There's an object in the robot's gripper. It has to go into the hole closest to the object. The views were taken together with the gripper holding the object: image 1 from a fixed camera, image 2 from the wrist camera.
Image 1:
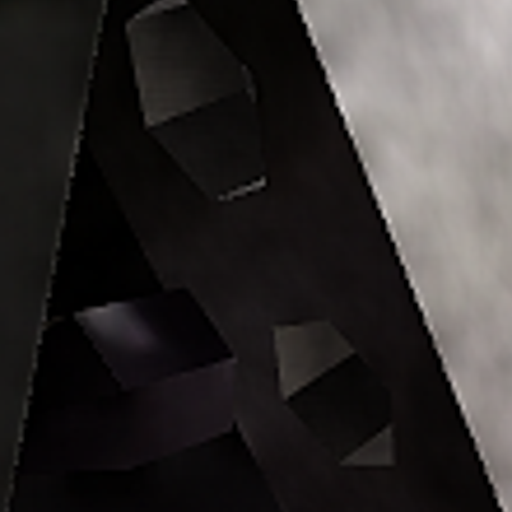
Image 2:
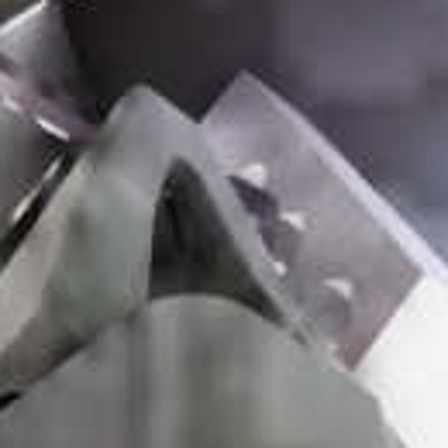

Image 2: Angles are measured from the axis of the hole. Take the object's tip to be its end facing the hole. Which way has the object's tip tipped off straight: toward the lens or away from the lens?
Away from the lens, by 11°.
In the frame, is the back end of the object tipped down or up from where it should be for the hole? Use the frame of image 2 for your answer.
down
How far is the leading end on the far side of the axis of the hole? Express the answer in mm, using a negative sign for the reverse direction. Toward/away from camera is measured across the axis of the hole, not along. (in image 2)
-8
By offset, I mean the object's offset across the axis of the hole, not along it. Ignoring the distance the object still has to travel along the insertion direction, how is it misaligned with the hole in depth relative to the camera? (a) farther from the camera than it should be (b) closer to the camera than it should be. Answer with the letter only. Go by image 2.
b
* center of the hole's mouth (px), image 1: (333, 396)
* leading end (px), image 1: (186, 363)
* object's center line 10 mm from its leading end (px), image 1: (62, 401)
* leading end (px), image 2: (257, 228)
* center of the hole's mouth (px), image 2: (277, 246)
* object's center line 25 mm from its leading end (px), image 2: (147, 164)
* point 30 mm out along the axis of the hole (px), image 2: (151, 148)
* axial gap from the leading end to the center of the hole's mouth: 9 mm
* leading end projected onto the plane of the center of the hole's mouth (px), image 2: (297, 260)
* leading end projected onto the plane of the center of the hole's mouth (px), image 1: (278, 309)
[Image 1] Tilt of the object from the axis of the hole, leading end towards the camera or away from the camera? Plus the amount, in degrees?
6° away
